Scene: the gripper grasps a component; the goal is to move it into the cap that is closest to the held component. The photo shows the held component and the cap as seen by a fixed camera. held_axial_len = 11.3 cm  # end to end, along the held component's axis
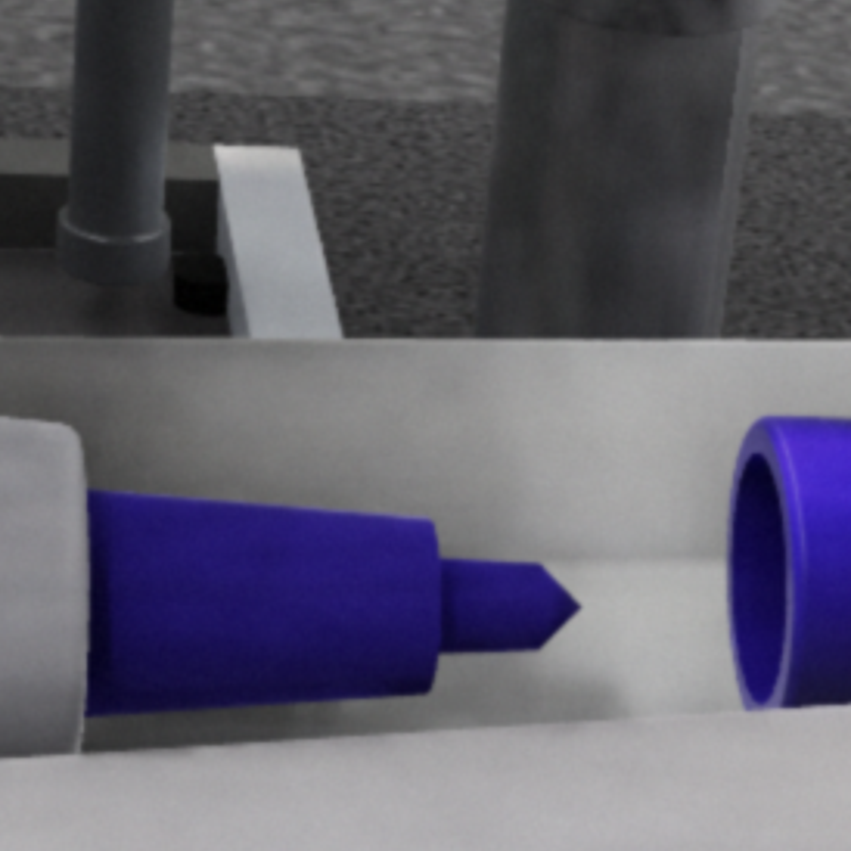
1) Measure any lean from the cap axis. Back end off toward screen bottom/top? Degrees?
Toward screen top, 2°
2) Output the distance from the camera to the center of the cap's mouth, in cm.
17.5 cm
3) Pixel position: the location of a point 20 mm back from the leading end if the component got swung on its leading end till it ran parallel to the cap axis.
(123, 616)
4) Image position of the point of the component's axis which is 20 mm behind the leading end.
(124, 603)
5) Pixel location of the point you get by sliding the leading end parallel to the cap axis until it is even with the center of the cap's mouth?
(768, 603)
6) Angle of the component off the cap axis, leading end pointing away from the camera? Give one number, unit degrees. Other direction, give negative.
1
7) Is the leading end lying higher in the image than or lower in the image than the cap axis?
Lower
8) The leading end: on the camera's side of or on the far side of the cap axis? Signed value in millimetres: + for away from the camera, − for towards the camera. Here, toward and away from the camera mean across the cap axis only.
-2.0
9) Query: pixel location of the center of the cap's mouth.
(758, 578)
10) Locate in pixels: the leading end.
(582, 607)
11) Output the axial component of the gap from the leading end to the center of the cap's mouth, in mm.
8.6 mm
